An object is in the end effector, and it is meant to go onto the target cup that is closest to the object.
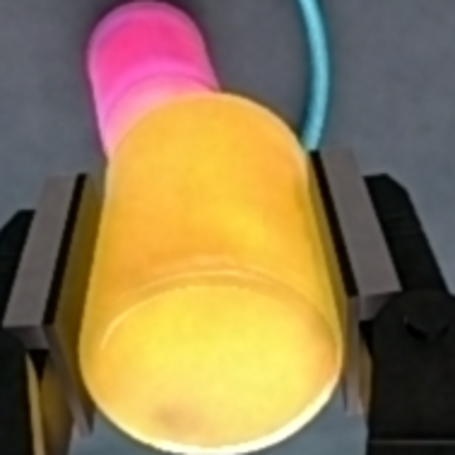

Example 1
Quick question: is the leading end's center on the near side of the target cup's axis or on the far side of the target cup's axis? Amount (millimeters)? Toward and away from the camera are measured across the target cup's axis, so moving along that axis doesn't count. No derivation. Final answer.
near side, 1.0 mm
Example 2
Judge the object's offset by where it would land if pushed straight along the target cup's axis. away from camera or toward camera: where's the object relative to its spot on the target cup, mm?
toward camera, 1.0 mm
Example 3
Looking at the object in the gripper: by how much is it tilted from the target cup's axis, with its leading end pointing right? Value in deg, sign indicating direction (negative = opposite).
9
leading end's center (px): [207, 186]
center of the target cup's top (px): [168, 136]
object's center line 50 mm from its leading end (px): [211, 367]
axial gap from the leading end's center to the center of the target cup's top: 28.4 mm
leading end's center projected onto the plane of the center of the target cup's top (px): [186, 126]
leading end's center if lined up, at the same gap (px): [186, 198]
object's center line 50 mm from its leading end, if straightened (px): [270, 363]
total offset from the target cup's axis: 4.5 mm
